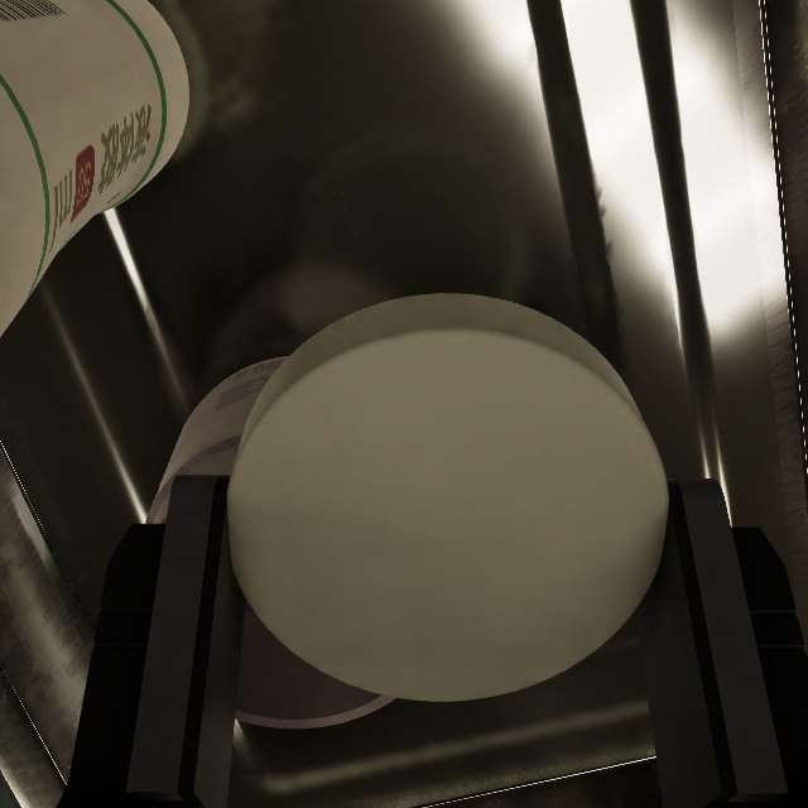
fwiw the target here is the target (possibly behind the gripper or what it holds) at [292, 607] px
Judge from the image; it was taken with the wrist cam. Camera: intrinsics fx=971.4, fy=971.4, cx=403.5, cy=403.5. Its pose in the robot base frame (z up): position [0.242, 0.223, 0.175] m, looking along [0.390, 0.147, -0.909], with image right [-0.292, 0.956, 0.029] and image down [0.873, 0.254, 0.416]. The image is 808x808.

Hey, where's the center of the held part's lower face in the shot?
(442, 485)
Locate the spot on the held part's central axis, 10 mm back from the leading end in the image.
(446, 529)
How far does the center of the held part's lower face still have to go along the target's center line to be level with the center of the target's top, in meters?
0.0058 m
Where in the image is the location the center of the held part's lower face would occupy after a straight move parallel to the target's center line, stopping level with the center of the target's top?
(440, 464)
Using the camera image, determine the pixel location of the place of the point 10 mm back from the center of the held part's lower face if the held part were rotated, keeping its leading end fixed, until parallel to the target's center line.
(448, 526)
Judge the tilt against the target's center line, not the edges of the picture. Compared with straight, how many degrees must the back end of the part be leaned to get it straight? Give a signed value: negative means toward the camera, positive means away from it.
-2°
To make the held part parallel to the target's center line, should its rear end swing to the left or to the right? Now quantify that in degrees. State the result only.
Right, 1 degree
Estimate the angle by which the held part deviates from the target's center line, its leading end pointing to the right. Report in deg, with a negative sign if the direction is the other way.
1
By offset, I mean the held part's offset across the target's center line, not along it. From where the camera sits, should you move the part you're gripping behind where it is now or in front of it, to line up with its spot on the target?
Behind
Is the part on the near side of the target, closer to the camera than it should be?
Yes
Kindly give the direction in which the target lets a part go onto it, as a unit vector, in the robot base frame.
[0.00, 0.00, -1.00]
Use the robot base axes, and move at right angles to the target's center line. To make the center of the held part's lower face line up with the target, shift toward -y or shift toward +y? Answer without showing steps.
-y
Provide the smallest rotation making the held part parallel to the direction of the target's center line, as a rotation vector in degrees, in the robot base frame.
[0, -2, 0]
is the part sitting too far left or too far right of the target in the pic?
too far right
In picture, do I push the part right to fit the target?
No
